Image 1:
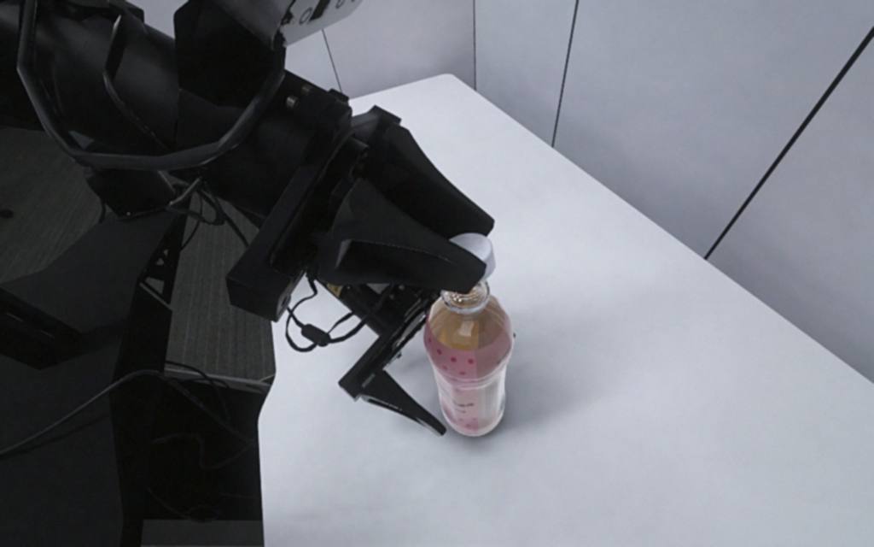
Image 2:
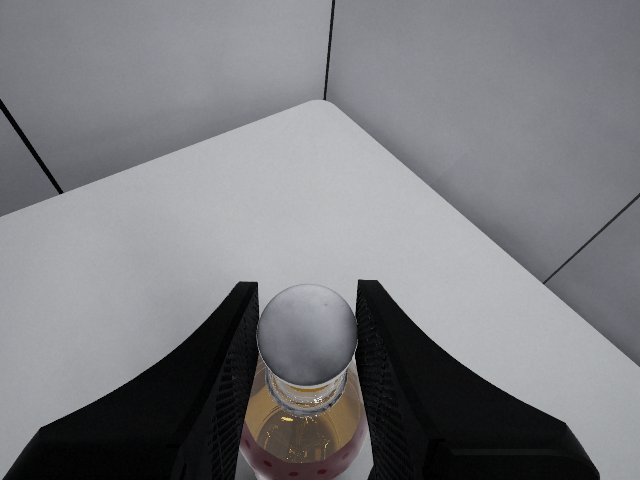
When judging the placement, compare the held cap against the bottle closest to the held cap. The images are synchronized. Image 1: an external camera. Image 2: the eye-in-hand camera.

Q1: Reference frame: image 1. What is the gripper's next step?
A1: Swing the held cap's tail end 10° right and 7° towards the camera, pivoting on its bottom. Move the held cap 0.3 cm left. Then slide it straight on.
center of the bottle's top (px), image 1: [465, 277]
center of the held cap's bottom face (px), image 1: [469, 266]
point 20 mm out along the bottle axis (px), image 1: [463, 254]
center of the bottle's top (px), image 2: [308, 357]
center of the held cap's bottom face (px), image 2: [308, 339]
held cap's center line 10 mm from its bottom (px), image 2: [307, 332]
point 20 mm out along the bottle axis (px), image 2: [311, 334]
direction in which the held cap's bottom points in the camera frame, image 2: [0.00, 0.42, 0.91]
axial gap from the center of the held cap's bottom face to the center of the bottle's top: 0.9 cm
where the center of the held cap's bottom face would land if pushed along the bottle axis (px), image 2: [307, 349]
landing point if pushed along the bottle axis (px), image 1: [469, 277]
